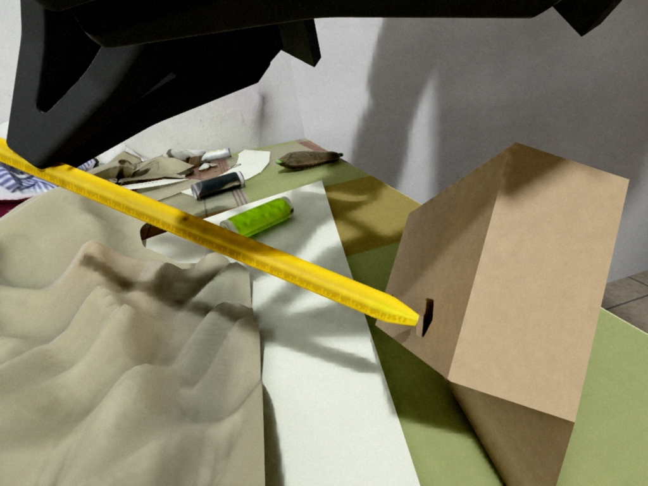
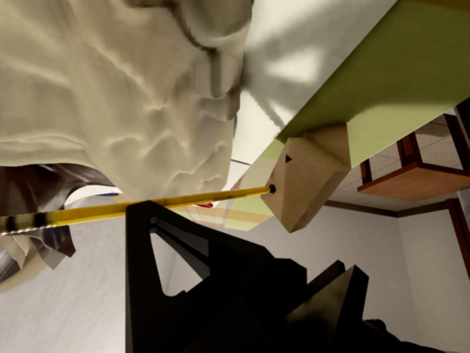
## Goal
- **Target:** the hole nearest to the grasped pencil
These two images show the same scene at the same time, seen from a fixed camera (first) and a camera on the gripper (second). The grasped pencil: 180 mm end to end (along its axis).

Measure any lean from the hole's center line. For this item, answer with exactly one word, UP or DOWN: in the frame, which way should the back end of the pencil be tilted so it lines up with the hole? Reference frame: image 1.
DOWN

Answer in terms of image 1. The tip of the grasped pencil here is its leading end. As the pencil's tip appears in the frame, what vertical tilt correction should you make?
Tip tilted up

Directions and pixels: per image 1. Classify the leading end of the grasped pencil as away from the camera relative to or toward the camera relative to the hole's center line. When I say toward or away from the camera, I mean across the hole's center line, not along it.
Toward

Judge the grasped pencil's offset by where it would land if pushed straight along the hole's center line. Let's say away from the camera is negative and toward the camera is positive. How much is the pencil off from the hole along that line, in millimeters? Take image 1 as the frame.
+1.4 mm

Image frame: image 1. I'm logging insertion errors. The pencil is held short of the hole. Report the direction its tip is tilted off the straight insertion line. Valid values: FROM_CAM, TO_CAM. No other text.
TO_CAM
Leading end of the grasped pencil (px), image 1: [418, 320]
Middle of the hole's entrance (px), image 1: [424, 317]
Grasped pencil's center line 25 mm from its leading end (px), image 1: [328, 284]
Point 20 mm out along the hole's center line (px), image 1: [352, 293]
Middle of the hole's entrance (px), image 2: [272, 188]
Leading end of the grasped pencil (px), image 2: [269, 189]
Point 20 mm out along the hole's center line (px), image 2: [257, 191]
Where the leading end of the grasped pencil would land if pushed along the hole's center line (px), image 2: [270, 188]
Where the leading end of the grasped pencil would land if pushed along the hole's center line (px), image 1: [424, 323]

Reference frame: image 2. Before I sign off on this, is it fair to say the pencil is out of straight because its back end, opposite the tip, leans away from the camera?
No

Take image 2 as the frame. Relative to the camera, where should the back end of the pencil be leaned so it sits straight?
Away from the camera
